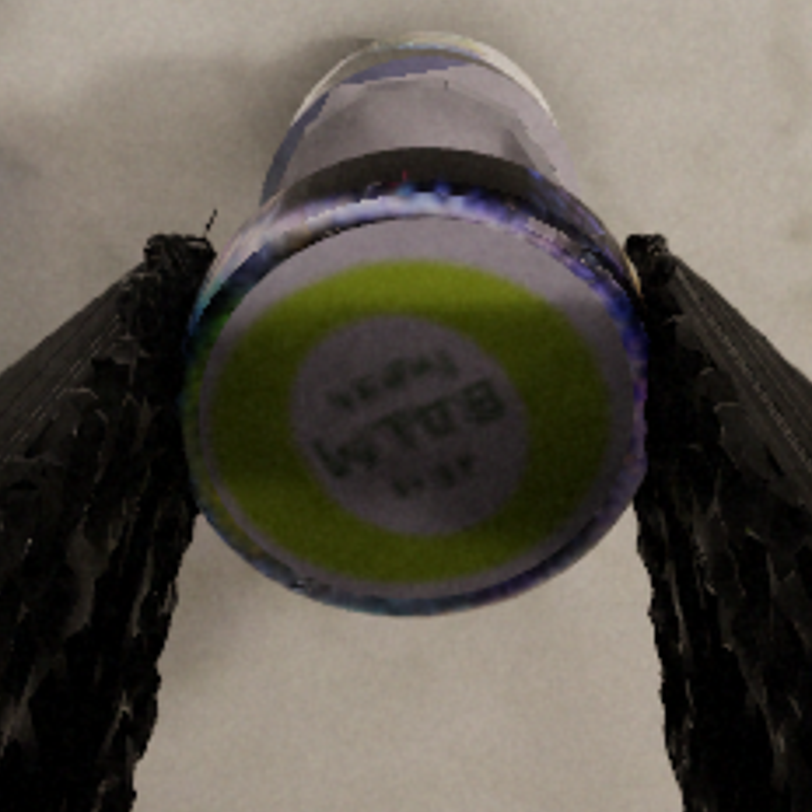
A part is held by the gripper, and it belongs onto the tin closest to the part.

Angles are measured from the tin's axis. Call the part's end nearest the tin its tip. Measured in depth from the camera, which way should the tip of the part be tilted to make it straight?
Away from the camera
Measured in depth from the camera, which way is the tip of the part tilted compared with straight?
Toward the camera
